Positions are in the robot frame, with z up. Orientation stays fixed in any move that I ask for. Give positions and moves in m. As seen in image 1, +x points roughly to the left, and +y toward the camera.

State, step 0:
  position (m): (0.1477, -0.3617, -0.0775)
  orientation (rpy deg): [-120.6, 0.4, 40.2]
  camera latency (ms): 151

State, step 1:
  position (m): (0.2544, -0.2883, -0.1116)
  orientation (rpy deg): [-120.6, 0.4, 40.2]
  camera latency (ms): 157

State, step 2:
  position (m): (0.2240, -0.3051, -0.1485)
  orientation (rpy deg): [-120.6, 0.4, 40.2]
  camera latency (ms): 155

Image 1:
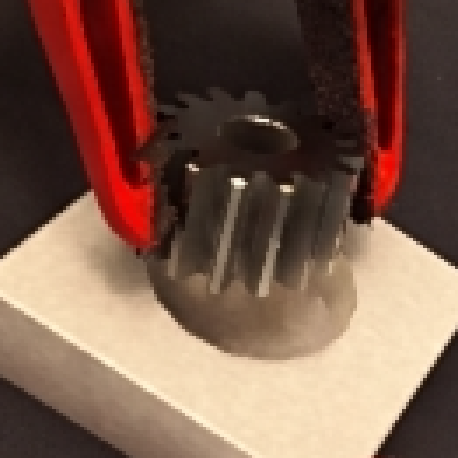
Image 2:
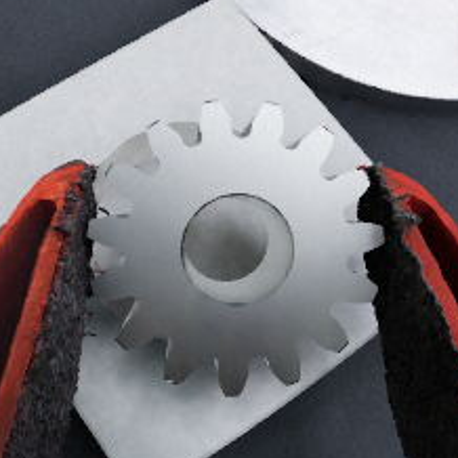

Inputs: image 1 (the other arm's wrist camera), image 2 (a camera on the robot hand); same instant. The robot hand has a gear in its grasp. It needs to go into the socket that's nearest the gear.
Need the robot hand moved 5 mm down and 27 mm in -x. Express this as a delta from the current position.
(-0.0270, 0.0000, -0.0050)
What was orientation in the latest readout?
[-120.6, 0.4, 40.2]
